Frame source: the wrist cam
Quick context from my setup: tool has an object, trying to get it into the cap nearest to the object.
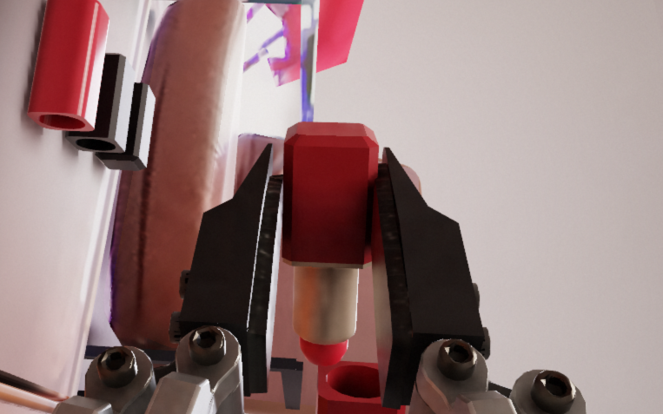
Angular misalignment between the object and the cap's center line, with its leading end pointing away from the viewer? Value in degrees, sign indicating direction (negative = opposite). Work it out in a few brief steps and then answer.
Leading end at (322, 361)
50 mm back along its center line: (329, 167)
If it were straight, that would be at (332, 163)
The difference has a component of 3.2 px toward the viewer
At about 0.71 px/mm, that's 3.2 / 0.71 = 4.5 mm
Its back end leans asin(4.5 / 50) = 5° that way, so its leading end points away from the viewer
=> +5
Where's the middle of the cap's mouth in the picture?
(359, 380)
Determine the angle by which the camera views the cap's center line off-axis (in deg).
63
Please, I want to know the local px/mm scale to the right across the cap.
4.1
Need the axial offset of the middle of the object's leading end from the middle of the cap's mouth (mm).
4.3
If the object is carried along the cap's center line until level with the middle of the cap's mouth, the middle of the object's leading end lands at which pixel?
(322, 377)
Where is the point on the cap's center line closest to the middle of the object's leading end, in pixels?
(360, 364)
